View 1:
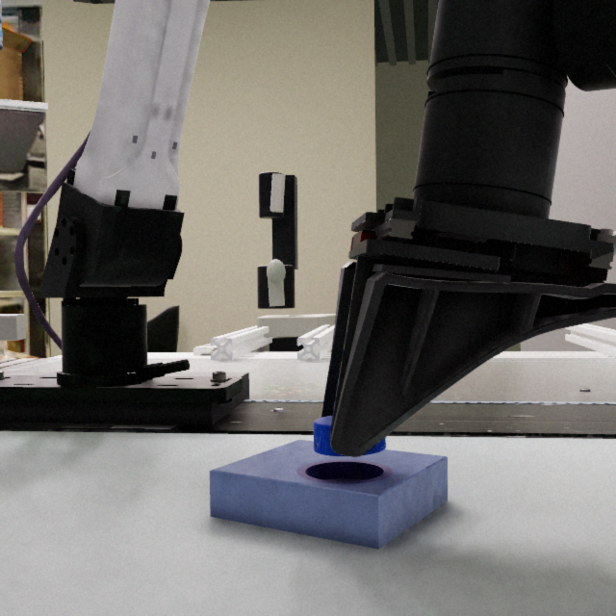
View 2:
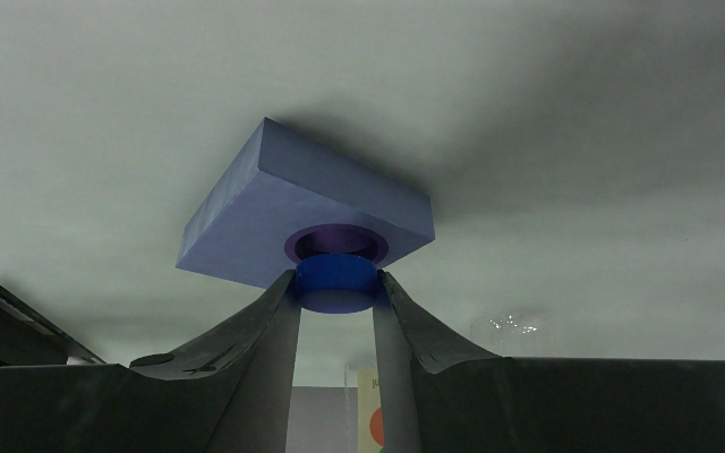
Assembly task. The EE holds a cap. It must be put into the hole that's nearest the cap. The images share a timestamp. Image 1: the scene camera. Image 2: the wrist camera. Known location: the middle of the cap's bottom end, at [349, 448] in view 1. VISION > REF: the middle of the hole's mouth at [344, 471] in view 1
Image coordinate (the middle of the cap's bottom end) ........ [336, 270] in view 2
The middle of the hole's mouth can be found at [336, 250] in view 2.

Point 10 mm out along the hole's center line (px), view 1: [344, 447]
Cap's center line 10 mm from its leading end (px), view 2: [336, 296]
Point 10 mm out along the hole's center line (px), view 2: [336, 274]
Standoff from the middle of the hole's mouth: 10 mm
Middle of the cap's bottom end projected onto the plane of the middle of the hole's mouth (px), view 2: [337, 247]
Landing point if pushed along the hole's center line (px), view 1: [350, 470]

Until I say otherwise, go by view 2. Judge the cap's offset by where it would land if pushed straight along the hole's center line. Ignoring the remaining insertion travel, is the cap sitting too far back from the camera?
No.

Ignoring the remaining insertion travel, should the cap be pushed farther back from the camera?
Yes.

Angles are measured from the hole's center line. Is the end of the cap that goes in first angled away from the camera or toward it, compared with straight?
toward

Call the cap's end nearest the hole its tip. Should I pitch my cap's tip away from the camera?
Yes.

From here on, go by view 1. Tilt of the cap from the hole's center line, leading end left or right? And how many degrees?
Right, 2°

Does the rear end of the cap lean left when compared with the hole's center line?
Yes
